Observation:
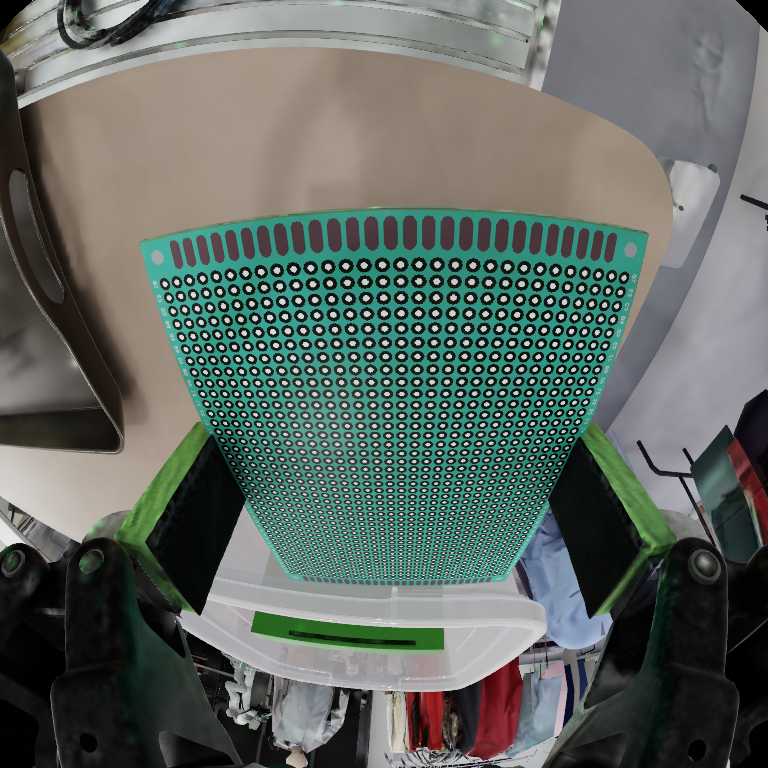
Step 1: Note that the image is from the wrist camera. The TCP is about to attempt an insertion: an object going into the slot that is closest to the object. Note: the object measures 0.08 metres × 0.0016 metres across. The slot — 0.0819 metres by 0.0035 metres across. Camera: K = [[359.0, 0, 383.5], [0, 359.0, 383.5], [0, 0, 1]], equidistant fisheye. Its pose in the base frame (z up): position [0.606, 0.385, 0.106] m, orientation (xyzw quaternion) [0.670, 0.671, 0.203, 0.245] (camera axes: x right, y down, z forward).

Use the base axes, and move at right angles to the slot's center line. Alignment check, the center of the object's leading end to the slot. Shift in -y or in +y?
-y

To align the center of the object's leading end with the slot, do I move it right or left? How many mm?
27.7 mm left

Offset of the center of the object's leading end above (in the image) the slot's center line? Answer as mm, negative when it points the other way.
-2.7

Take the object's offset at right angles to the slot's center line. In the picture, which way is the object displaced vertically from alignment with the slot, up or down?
Down

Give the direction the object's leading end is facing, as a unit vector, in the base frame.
[1.00, 0.01, 0.00]

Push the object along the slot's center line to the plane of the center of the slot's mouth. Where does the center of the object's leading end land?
(394, 644)

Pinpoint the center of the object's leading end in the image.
(397, 584)

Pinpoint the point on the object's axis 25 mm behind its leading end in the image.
(396, 556)

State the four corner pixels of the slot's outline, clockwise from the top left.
(289, 630), (415, 640), (415, 645), (288, 634)

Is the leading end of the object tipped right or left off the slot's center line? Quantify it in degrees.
1 degree right

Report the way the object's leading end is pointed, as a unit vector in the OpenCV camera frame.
[0.03, 0.80, 0.60]

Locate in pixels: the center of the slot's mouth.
(350, 639)

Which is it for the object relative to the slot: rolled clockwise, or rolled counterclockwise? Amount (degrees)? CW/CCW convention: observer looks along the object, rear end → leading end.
1 degree counterclockwise

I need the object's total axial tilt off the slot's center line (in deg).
1
